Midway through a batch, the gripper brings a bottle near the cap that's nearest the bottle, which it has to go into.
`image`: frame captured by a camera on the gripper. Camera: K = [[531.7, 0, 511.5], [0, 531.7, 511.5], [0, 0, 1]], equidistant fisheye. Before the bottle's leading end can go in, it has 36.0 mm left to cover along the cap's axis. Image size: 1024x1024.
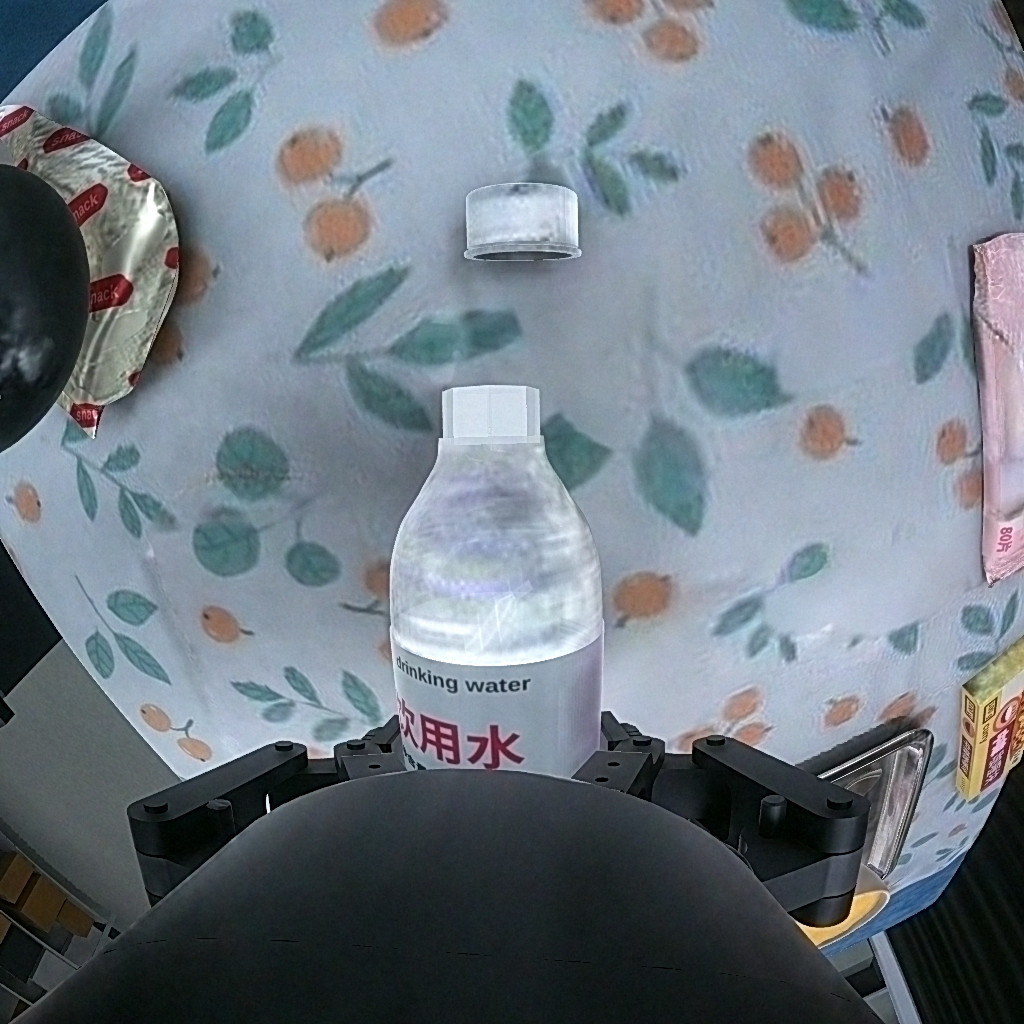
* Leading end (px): (490, 389)
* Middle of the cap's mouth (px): (522, 255)
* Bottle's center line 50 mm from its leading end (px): (495, 576)
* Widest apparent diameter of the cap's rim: 98 px
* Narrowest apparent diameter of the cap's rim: 9 px
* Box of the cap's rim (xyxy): [474, 251, 572, 260]
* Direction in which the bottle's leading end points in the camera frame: [-0.02, -0.99, -0.14]
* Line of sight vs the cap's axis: 85 degrees
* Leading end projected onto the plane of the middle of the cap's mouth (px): (486, 253)
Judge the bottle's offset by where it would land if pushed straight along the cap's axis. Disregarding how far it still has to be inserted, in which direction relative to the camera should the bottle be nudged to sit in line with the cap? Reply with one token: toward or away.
away
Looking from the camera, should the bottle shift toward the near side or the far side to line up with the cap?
Far side
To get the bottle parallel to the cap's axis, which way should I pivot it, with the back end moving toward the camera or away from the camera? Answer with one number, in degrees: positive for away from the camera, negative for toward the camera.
14
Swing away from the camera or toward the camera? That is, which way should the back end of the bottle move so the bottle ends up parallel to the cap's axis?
Away
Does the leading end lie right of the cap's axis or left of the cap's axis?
Left
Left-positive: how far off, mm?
9.4 mm
